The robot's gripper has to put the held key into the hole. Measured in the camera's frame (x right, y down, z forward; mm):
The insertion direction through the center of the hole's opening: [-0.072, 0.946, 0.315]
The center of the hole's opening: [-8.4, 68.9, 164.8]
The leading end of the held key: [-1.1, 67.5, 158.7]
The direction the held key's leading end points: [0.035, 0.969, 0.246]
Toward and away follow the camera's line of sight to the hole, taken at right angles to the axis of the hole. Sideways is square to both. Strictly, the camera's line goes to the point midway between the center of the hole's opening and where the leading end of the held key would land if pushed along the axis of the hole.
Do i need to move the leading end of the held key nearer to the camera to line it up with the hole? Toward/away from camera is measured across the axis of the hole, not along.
no
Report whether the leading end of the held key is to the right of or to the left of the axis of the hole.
right
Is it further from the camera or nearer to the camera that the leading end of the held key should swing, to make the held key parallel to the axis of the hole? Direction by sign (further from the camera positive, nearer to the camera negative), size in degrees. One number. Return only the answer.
4
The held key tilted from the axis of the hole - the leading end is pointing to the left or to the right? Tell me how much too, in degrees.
6° right
